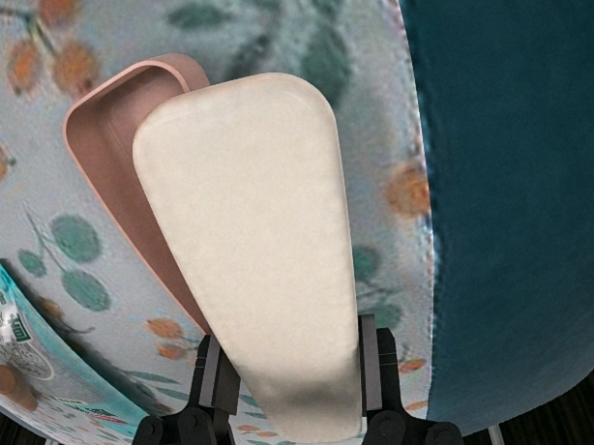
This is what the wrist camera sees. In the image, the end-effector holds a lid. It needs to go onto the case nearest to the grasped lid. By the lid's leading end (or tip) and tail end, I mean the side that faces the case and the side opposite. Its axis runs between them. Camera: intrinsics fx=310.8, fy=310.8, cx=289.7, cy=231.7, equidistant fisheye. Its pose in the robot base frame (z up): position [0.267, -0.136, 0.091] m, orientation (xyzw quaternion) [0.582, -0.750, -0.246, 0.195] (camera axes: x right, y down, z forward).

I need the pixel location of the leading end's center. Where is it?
(294, 350)
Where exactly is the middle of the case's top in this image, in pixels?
(243, 317)
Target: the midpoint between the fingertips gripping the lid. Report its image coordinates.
(295, 335)
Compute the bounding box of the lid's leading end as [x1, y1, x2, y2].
[126, 61, 362, 433]
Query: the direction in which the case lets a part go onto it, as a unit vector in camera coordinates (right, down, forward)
[-0.01, -0.60, 0.80]
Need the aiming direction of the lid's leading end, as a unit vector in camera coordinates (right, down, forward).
[0.06, -0.55, 0.83]
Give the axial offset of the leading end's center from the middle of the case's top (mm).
8.9
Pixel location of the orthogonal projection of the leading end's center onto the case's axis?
(240, 335)
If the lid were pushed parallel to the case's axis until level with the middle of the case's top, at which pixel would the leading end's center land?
(293, 333)
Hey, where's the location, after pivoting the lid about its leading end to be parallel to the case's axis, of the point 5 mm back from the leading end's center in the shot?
(294, 361)
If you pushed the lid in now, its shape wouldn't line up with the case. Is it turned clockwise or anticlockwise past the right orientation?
It's turned clockwise past it.
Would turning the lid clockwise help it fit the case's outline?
No.
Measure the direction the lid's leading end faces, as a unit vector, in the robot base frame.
[-0.07, -0.05, -1.00]
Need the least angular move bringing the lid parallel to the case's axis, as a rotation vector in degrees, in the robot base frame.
[3, -4, 0]
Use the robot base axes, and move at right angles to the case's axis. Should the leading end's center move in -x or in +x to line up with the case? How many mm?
15.5 mm +x
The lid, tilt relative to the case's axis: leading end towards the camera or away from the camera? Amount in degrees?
2.9° away
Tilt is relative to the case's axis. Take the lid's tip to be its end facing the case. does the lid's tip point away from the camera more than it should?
yes
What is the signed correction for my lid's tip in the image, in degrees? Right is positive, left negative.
-3.8°
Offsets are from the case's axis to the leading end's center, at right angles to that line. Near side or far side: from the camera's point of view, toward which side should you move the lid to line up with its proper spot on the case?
Near side
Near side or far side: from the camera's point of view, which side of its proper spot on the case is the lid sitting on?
Far side
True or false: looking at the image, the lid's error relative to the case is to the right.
True
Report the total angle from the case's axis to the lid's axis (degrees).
4.8
